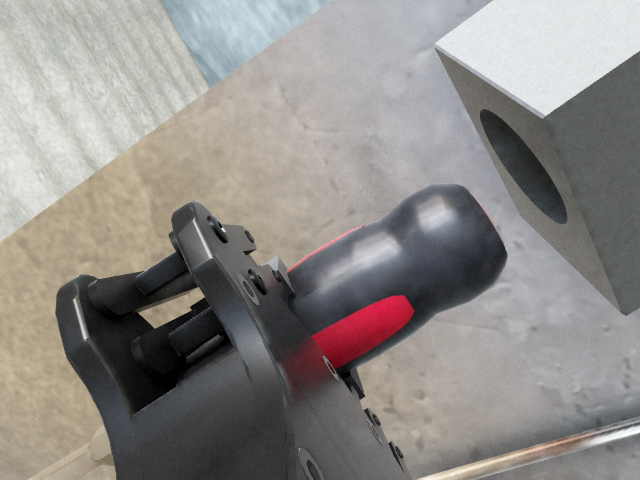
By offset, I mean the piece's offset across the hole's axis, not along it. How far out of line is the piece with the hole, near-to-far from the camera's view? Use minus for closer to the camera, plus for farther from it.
+3.3 mm
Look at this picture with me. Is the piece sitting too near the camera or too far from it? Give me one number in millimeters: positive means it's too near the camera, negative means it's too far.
-3.3 mm
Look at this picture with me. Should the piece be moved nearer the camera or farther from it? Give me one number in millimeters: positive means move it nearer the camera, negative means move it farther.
+3.3 mm
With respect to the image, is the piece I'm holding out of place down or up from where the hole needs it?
down
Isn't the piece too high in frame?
No
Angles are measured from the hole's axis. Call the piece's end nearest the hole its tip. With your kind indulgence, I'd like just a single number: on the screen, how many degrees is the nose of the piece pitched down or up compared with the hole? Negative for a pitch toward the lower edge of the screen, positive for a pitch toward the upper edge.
-3°
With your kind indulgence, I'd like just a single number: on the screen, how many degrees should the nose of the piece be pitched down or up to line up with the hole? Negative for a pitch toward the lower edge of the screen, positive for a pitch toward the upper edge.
+3°
